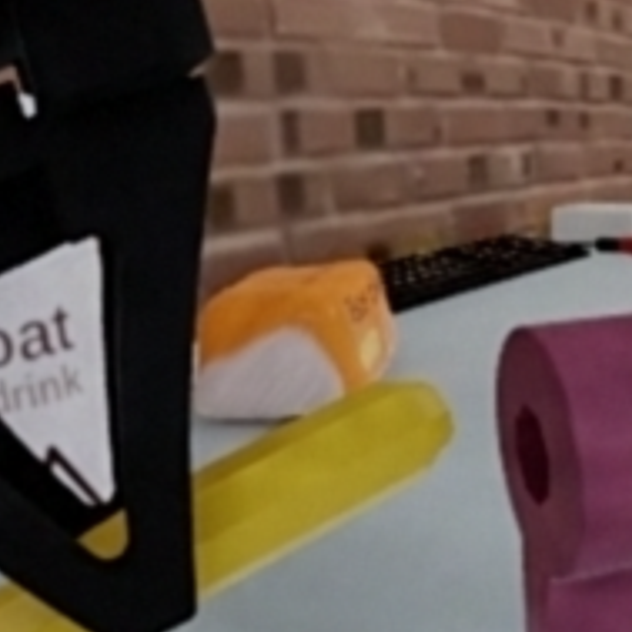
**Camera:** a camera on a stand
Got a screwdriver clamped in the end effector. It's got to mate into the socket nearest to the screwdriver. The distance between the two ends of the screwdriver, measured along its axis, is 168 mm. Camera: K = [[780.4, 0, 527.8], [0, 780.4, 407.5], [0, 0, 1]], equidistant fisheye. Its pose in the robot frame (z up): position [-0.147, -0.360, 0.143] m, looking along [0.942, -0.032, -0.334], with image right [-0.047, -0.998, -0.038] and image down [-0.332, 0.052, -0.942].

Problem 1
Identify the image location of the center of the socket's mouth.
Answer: (531, 455)
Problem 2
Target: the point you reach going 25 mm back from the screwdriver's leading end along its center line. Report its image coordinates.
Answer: (316, 473)
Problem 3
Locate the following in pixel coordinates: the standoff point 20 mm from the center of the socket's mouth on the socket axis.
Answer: (430, 472)
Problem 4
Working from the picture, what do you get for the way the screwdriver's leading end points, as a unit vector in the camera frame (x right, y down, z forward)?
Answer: [0.79, -0.43, 0.44]
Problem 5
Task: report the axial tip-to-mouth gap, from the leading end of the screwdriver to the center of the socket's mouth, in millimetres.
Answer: 17.7
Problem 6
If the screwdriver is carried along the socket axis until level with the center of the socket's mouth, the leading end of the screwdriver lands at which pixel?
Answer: (529, 396)
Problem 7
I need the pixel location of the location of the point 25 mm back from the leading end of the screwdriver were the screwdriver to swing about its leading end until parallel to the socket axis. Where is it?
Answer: (300, 430)
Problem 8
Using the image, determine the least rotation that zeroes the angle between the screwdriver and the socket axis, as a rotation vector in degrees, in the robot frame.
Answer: [13, 4, -16]
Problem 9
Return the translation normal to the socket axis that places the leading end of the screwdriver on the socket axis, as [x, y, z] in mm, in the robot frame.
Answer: [0.0, 0.0, -12.0]
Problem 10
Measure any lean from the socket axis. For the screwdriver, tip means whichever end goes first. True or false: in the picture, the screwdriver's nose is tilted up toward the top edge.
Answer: True
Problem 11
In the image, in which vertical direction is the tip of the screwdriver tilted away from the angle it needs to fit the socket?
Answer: Up
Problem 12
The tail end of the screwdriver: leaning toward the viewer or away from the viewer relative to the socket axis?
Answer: Toward
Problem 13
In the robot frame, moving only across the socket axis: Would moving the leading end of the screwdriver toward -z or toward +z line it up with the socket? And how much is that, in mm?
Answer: 12.0 mm -z
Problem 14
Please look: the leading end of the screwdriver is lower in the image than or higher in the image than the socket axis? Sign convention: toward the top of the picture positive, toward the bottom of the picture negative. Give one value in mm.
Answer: 11.1
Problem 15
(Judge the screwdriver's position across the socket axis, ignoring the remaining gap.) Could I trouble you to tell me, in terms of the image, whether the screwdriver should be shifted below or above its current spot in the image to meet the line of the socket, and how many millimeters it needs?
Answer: Below, 11.1 mm
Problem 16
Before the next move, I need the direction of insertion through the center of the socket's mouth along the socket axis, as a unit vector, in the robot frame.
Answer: [0.28, -0.96, 0.00]
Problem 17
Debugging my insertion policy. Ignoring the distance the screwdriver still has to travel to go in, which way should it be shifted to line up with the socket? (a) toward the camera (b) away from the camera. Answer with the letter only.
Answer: b
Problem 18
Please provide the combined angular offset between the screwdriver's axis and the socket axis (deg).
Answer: 21
